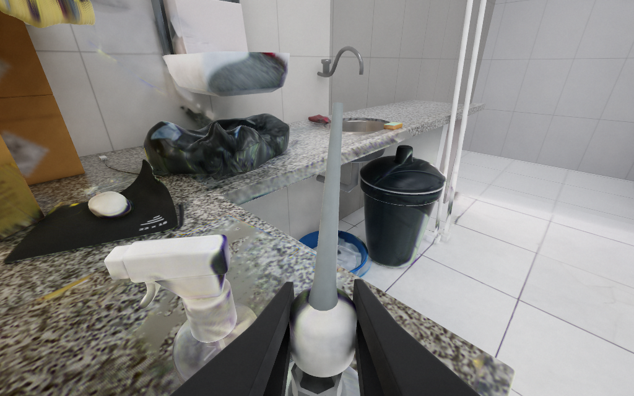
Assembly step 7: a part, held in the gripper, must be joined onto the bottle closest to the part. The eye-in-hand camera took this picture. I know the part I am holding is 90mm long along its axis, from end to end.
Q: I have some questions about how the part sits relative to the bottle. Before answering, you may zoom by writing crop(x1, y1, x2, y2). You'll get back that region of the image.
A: crop(170, 106, 460, 396)
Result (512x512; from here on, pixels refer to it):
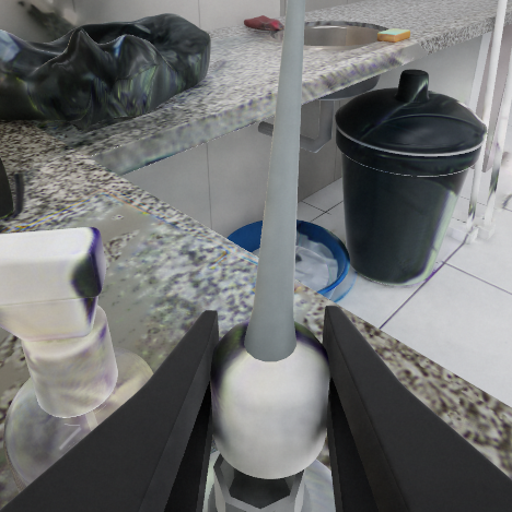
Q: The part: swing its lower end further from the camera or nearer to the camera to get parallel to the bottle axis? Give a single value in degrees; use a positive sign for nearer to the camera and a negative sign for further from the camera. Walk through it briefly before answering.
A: If it were straight, the part would be seen about 35° from end-on
It's seen about 39° from end-on
Its back end leans 39 - 35 = 4° further from the camera, so its lower end points nearer to the camera
Final answer: -4
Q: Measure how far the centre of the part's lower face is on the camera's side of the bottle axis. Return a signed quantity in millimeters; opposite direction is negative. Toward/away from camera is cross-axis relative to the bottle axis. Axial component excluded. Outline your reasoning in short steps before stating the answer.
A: Lower end at [269, 423], bottle at [259, 465]
Gap along the axis ≈ 6.4 mm
Pushed straight on, it lands at [269, 442]
Its miss has a component of 23.7 px further from the camera
Scale that way ≈ 4.42 px/mm
Offset = 23.7 / 4.42 = 5.4 mm
Final answer: -5.4
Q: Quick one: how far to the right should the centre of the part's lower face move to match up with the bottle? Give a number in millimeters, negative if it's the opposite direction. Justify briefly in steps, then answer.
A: Lower end at [269, 423], bottle at [259, 465]
Gap along the axis ≈ 6.4 mm
Pushed straight on, it lands at [269, 442]
Its miss has a component of 9.7 px to the right
Scale that way ≈ 4.48 px/mm
Offset = 9.7 / 4.48 = 2.2 mm
Final answer: -2.2
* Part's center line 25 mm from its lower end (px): [270, 334]
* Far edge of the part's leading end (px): [269, 379]
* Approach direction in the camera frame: [0.00, 0.89, 0.45]
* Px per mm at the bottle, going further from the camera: 4.6
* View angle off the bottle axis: 31°
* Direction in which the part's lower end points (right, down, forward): [0.00, 0.93, 0.38]
